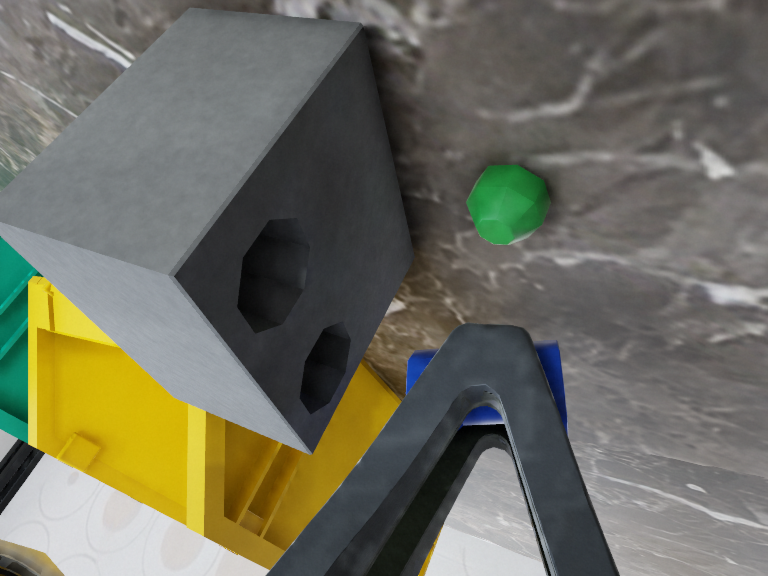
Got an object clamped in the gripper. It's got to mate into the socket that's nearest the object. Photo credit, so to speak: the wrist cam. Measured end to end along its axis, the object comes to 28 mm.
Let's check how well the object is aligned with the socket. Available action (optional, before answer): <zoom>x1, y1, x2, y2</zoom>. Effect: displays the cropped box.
<zoom>120, 106, 590, 576</zoom>
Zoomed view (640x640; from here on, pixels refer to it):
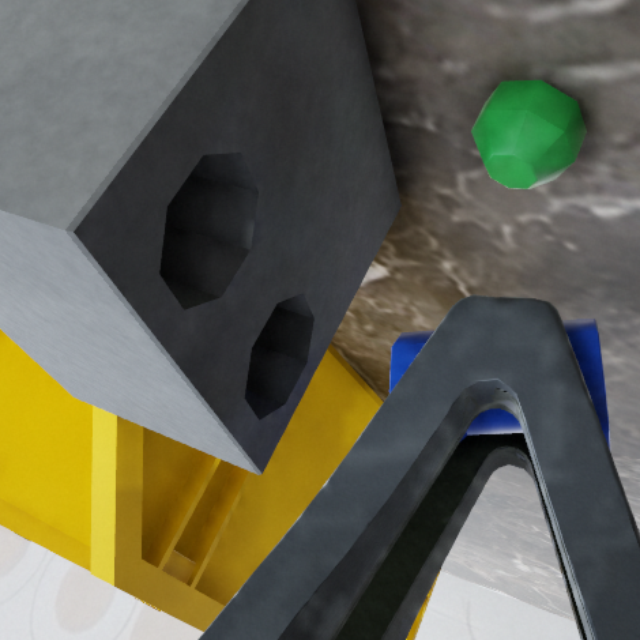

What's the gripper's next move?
Swing the object's back end 22° toward the bottom of the picture and 3° nearer to the camera, pivoting on its leading end. Move the object 0.52 cm nearer to the camera. Then guide it straight in.

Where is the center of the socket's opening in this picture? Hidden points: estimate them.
(281, 355)

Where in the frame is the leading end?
(403, 395)

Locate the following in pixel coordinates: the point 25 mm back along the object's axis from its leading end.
(580, 385)

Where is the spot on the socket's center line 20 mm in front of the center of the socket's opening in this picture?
(405, 399)

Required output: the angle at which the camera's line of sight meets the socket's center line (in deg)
65°

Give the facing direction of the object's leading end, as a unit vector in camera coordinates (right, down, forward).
[-0.96, 0.10, 0.25]

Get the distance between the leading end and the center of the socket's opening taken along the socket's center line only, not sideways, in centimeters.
1.80 cm

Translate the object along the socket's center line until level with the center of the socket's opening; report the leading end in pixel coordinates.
(296, 358)
